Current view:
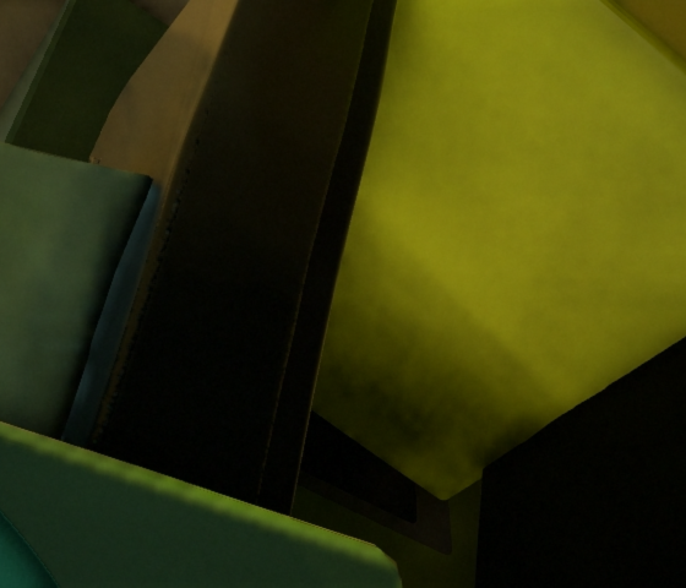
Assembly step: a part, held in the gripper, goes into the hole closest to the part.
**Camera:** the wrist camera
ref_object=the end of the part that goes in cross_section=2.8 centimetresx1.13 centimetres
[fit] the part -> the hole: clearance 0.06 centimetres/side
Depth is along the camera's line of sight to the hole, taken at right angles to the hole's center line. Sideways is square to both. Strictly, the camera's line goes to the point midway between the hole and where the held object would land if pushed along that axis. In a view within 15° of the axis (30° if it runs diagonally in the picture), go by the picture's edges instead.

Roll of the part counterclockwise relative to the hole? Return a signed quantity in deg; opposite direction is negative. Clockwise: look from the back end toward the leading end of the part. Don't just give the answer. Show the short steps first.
Across its leading end, its midline runs from x=135, y=217 to x=451, y=450
Matched to the hole, that would run from x=124, y=241 to x=453, y=424
So it's rolled about 10° clockwise
Answer: -10
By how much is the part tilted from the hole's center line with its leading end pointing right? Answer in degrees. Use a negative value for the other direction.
-3
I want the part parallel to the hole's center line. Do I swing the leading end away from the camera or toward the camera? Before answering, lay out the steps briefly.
If it were straight, the part would be seen about 54° from end-on
It's seen about 51° from end-on
Its back end leans 54 - 51 = 3° toward the camera, so its leading end points away from the camera
Answer: Toward
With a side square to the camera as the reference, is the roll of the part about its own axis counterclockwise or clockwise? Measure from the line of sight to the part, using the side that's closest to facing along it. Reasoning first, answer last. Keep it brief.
Across its leading end, its midline runs from x=135, y=217 to x=451, y=450
Square to the camera, that would run from x=165, y=190 to x=435, y=488
So it's rolled about 18° counterclockwise
Answer: Counterclockwise
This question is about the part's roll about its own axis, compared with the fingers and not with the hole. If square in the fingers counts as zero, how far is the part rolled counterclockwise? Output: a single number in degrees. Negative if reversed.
-9
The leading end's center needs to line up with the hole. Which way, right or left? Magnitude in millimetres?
0.4 mm left
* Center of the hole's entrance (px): x=254, y=377
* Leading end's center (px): x=299, y=338
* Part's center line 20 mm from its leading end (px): x=499, y=157
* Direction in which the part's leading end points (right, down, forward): [-0.59, 0.55, 0.59]
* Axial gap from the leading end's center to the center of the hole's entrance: 5.4 mm
